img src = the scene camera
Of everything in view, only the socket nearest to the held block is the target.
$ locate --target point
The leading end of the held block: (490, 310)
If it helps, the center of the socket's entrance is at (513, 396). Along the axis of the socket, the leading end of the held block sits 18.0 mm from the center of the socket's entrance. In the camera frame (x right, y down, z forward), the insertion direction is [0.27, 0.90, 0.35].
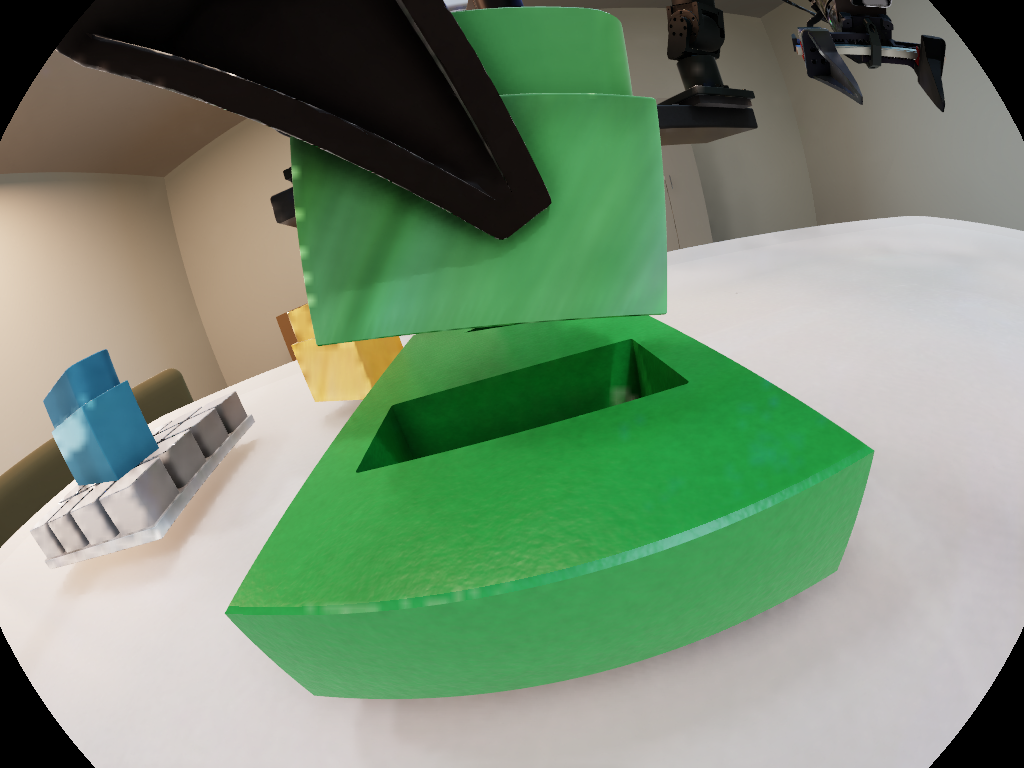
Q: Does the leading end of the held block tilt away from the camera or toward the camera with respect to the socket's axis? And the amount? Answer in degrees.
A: Away, 1°

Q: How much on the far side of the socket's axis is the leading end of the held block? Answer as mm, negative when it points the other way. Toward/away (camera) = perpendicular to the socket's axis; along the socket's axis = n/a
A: +3.3

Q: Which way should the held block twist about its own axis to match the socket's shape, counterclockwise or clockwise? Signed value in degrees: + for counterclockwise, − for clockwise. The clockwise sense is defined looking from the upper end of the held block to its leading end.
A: +1

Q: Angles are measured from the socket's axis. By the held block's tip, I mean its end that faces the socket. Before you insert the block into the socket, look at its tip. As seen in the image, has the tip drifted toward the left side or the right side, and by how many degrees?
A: The left side, 11 degrees

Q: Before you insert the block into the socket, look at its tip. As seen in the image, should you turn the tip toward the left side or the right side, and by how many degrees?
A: The right side, 11 degrees
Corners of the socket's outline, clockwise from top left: (391, 405), (631, 338), (690, 382), (354, 473)
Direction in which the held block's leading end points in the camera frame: [0.08, 0.93, 0.36]
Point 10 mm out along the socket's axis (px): (500, 351)
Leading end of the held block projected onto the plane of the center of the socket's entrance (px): (513, 390)
